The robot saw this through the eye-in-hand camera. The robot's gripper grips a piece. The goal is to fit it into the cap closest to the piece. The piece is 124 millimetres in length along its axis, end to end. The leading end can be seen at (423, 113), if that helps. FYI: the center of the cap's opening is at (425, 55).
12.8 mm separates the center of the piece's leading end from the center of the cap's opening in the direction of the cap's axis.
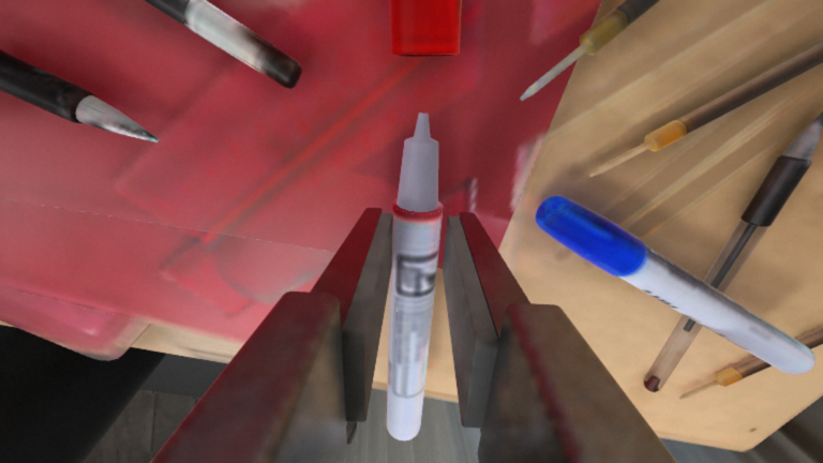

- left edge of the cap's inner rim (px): (396, 55)
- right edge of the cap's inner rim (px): (454, 55)
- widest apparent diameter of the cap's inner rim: 57 px
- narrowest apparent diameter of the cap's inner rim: 2 px
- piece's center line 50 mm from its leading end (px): (411, 279)
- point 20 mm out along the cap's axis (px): (424, 140)
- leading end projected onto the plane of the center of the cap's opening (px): (424, 55)
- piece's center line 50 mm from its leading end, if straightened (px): (421, 276)
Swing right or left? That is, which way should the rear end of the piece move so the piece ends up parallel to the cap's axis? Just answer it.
right
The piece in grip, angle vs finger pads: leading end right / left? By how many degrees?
right, 1 deg
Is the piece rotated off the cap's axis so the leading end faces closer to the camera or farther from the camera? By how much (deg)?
farther, 2 deg
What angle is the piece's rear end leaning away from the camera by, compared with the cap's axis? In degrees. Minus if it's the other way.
-2
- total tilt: 4 deg
